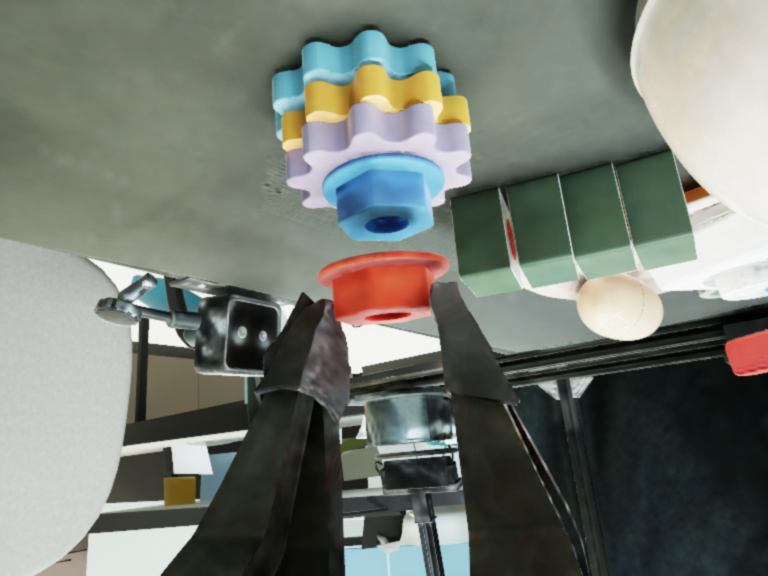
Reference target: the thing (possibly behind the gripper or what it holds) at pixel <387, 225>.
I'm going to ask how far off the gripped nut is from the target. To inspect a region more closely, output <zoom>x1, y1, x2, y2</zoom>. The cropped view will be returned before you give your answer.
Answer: <zoom>260, 150, 510, 400</zoom>
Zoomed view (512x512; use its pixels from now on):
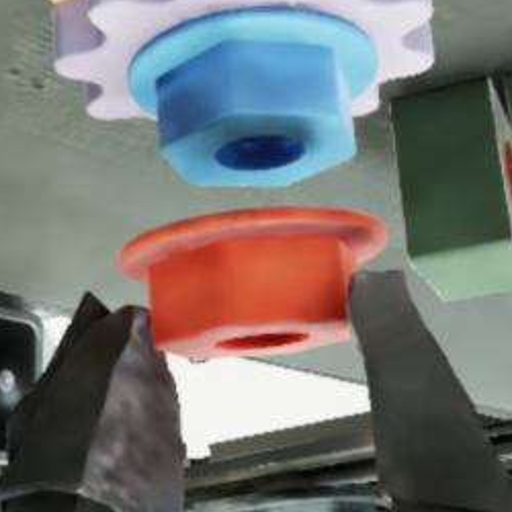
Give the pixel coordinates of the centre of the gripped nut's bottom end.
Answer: [251, 241]
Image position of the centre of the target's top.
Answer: [260, 155]
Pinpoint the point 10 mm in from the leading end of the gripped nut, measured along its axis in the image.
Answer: [259, 318]
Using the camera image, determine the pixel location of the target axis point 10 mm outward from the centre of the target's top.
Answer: [266, 225]
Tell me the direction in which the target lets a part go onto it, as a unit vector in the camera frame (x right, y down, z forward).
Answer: [-0.08, -0.95, 0.29]
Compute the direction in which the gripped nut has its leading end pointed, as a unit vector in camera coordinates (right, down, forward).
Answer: [-0.10, -0.97, 0.20]
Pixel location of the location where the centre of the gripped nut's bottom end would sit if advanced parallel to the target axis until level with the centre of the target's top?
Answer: [243, 144]
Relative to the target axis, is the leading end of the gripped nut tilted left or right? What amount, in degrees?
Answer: Left, 1°
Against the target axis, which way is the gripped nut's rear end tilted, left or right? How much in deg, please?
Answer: Right, 1°
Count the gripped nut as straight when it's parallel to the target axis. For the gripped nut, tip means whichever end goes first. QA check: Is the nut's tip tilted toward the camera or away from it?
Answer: The tip is tilted 5° toward the camera.
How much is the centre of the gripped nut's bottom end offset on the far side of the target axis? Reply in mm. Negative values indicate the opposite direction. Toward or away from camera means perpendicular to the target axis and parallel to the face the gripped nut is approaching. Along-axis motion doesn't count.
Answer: -4.2
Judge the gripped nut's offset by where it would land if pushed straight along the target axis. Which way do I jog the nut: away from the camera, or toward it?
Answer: away
